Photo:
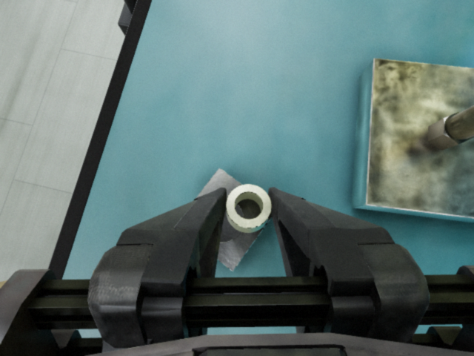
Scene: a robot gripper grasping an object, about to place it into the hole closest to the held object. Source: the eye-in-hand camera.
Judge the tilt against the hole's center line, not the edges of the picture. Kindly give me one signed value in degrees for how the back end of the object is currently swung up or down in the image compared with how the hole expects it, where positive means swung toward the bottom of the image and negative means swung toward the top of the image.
-14°
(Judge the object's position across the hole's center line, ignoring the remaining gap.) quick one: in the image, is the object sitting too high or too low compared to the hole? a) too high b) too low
a
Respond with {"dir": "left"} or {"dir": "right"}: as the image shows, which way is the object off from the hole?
{"dir": "right"}
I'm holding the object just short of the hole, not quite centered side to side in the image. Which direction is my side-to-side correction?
Leftward.
